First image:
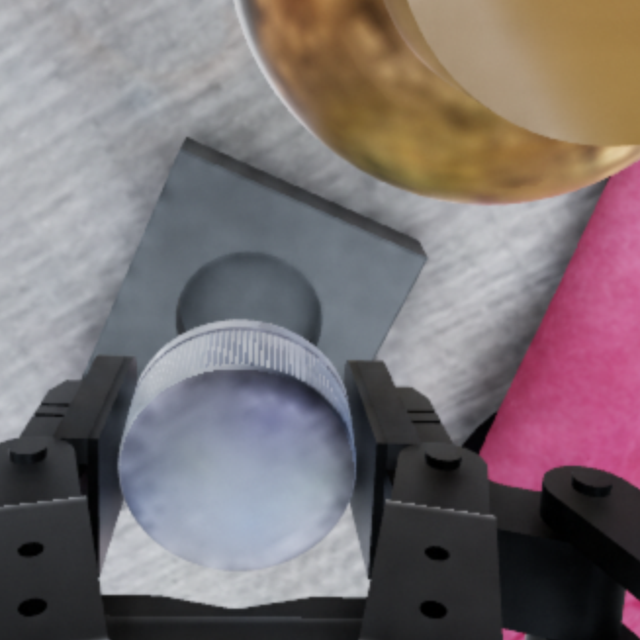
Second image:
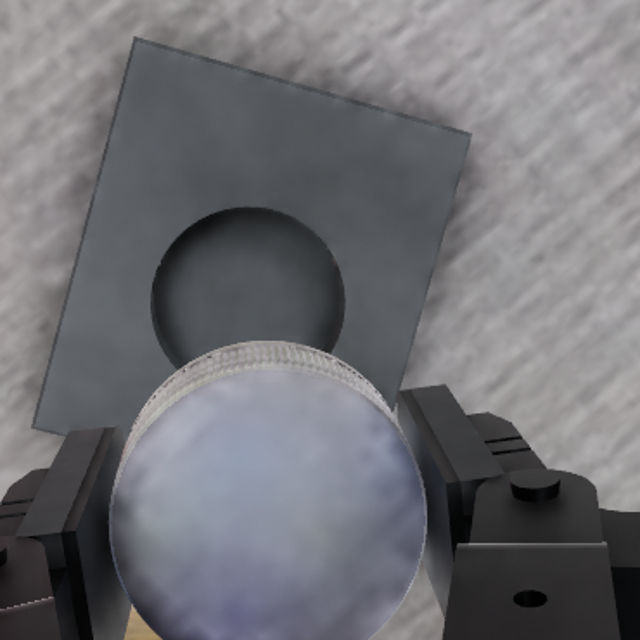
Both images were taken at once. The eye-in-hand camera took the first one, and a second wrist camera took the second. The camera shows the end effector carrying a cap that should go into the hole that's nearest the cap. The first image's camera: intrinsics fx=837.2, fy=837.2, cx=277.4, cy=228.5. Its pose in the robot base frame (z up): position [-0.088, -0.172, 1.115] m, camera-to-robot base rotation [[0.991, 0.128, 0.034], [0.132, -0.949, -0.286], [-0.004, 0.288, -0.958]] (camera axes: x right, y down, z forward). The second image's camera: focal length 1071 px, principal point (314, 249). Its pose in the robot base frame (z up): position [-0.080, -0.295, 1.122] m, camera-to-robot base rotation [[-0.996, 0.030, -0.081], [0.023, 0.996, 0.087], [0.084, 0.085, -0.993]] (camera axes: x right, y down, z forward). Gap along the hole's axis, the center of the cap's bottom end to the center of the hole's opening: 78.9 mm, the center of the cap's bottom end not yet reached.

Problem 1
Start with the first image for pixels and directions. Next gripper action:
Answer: Move the cap 14.2 mm to the far side. Then slide it straight in.

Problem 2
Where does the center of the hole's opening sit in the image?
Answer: (248, 321)

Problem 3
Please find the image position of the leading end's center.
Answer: (240, 419)

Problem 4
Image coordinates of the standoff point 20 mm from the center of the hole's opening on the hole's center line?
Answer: (245, 352)

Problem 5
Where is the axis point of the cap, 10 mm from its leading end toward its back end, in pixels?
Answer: (238, 449)

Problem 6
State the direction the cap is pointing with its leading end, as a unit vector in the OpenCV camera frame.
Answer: [-0.01, -0.30, 0.95]

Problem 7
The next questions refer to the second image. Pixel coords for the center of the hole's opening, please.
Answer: (248, 304)

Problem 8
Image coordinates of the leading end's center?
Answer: (266, 483)

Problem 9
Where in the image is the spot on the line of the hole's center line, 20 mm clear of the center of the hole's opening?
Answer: (251, 318)

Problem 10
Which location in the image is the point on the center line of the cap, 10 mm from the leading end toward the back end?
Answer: (268, 505)

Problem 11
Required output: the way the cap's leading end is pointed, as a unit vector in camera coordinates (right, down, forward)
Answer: [-0.07, -0.07, 0.99]

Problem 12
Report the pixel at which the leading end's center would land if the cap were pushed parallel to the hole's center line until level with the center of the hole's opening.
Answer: (251, 370)

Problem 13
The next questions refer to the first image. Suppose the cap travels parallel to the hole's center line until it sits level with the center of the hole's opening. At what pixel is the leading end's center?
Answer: (254, 273)

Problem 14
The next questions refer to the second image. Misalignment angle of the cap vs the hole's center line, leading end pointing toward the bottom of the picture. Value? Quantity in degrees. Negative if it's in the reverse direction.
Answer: 1
